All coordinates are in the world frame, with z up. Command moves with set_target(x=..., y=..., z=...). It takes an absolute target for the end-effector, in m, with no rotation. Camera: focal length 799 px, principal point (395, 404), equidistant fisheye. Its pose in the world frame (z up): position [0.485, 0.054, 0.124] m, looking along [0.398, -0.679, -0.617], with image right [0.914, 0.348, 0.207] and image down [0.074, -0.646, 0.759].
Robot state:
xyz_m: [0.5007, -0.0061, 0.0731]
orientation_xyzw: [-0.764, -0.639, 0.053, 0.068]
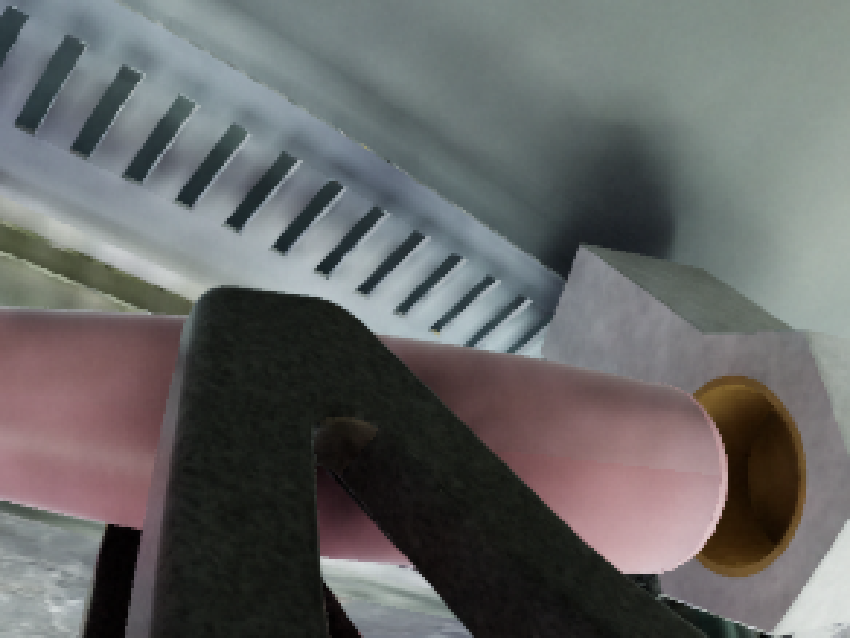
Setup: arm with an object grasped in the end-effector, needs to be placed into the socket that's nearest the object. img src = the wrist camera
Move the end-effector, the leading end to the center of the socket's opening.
set_target(x=0.5168, y=-0.0057, z=0.0731)
